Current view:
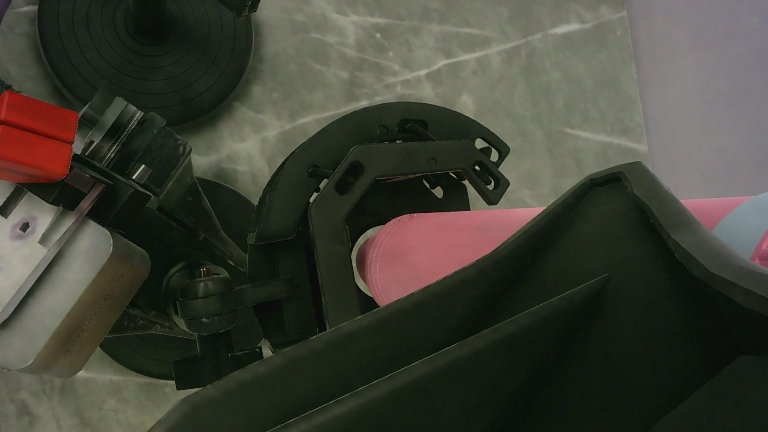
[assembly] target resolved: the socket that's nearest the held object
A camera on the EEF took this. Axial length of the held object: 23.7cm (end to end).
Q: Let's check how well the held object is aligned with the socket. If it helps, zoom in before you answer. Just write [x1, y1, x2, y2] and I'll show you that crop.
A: [250, 180, 480, 410]
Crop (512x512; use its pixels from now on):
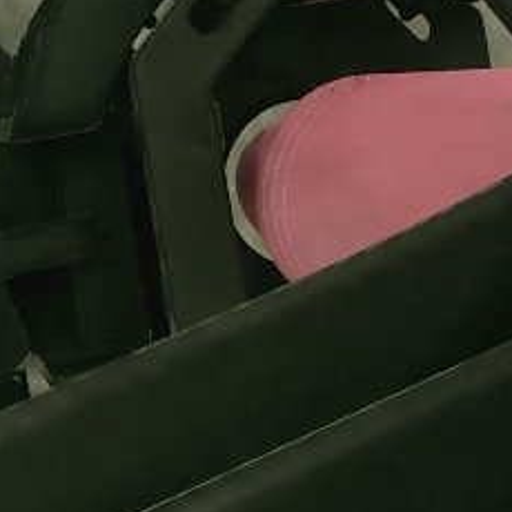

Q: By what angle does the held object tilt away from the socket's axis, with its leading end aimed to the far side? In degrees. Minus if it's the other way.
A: -1.2

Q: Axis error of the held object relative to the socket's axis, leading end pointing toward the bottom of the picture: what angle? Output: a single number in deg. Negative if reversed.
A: -0.9

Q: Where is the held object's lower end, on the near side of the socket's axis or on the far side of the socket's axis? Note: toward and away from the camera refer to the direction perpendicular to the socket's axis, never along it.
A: near side

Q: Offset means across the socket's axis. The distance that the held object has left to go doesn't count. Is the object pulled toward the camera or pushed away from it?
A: pulled
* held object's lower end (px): (282, 179)
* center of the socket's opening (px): (309, 183)
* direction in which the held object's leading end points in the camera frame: [-0.32, 0.00, 0.95]
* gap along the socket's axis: 9 mm
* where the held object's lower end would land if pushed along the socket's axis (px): (266, 177)
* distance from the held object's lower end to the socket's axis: 7 mm
